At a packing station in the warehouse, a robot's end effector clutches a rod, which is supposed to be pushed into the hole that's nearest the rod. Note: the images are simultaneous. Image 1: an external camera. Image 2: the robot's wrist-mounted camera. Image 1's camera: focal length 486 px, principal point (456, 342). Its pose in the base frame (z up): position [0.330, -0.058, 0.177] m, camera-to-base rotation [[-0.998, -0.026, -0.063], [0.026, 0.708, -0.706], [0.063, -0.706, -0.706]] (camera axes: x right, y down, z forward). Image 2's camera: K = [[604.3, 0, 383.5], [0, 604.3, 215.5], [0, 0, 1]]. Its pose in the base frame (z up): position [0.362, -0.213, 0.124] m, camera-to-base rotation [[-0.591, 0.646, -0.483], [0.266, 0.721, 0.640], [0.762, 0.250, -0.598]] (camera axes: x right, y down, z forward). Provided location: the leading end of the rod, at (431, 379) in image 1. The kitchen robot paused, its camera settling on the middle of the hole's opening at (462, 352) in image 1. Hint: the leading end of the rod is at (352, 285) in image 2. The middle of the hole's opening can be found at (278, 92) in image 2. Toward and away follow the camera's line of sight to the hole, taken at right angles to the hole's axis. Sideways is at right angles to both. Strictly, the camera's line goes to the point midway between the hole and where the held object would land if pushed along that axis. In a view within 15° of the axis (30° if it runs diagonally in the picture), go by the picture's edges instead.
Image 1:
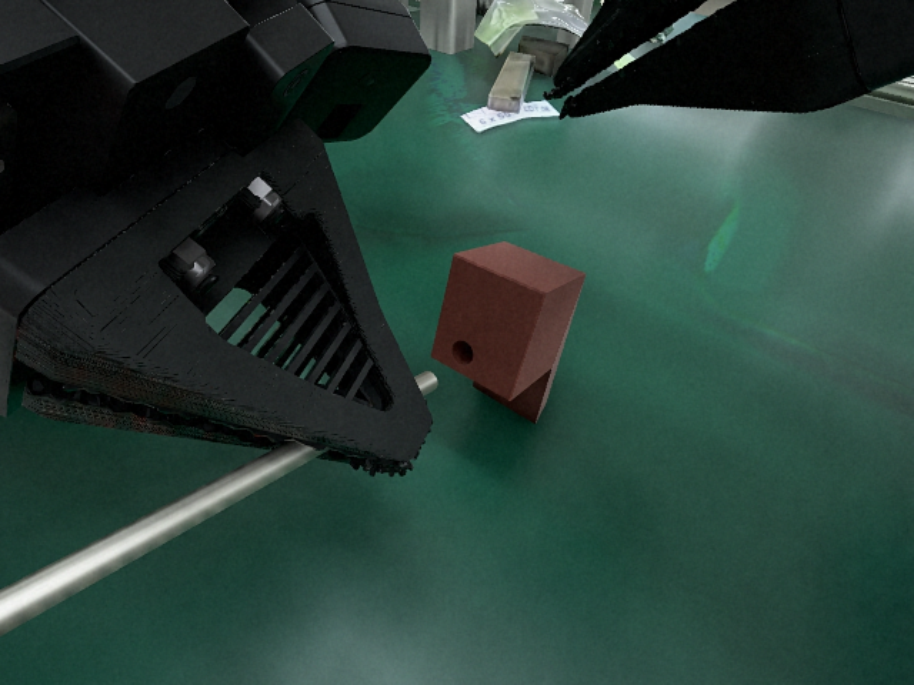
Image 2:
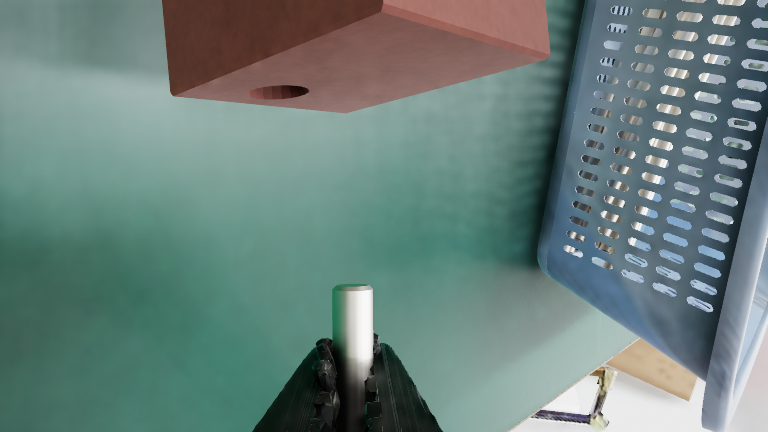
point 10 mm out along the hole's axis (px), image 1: (445, 361)
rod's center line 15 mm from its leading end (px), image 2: (353, 387)
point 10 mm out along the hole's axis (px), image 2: (284, 161)
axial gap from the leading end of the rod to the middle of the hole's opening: 29 mm
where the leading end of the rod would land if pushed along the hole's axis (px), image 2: (334, 91)
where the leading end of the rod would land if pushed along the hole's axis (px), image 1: (482, 350)
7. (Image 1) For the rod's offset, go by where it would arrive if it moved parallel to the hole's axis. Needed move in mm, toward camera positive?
-8 mm
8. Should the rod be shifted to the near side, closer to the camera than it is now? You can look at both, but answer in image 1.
No
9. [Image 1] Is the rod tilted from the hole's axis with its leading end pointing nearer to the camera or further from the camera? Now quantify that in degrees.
5 degrees nearer
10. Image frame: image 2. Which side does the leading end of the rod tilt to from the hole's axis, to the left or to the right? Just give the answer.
right
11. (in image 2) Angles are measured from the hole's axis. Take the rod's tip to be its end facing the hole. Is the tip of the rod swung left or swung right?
It's swung right.
